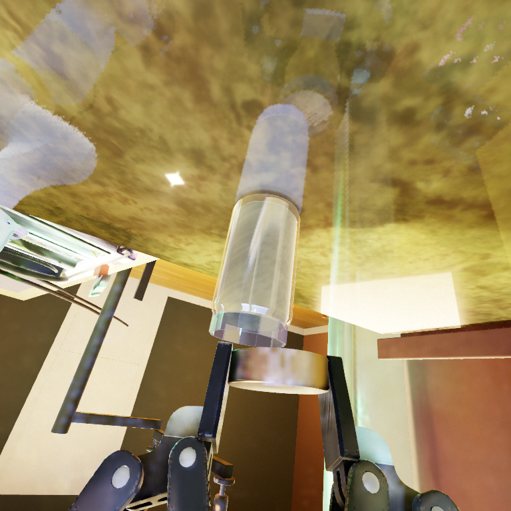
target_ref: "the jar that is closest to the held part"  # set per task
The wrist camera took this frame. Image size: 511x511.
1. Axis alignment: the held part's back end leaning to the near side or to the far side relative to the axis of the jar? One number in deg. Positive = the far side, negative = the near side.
-4

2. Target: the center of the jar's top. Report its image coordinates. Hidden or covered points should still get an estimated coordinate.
(247, 339)

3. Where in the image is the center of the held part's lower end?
(277, 358)

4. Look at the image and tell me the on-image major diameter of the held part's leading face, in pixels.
100 px

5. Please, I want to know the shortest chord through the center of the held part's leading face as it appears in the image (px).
18 px

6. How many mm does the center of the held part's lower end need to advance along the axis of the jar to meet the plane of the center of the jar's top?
7.1 mm

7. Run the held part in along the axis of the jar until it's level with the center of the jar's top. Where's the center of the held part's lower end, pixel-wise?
(279, 342)
